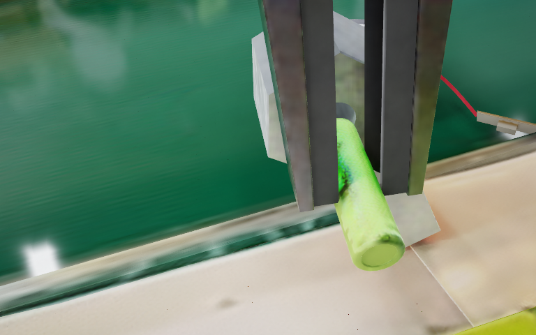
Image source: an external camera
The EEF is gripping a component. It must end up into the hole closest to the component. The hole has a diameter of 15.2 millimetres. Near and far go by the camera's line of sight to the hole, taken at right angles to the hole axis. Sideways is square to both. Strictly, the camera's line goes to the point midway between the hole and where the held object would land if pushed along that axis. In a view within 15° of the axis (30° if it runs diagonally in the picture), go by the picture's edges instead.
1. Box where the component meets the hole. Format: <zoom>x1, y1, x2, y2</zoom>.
<zoom>250, 90, 450, 290</zoom>
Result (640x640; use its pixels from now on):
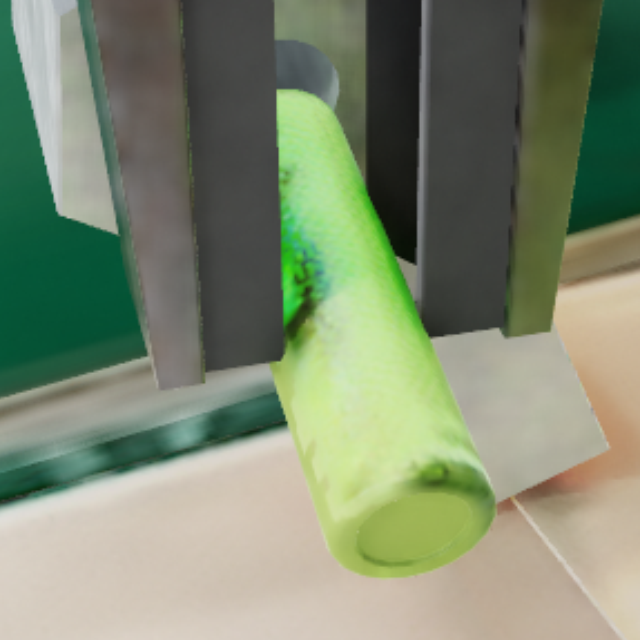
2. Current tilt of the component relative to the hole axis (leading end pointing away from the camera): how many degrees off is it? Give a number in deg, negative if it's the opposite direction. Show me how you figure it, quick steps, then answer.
If it were straight, the component would be seen about 40° from end-on
It's seen about 42° from end-on
Its back end leans 42 - 40 = 2° away from the camera, so its leading end points toward the camera
Final answer: -2
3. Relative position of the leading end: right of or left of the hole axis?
Left
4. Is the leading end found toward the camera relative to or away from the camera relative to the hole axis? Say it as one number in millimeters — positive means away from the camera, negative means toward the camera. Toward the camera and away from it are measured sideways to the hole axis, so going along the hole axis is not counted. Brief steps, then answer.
Leading end at [270, 139], hole at [268, 100]
Gap along the axis ≈ 1.6 mm
Pushed straight in, it lands at [266, 130]
Its miss has a component of 27.4 px away from the camera
Scale that way ≈ 7.25 px/mm
Offset = 27.4 / 7.25 = 3.8 mm
Final answer: 3.8
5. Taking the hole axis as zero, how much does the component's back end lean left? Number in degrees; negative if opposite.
2
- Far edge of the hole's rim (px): [290, 150]
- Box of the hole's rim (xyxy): [198, 39, 338, 157]
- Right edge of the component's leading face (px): [335, 113]
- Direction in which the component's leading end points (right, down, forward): [-0.14, -0.68, 0.72]
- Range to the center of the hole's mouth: 17.5 cm
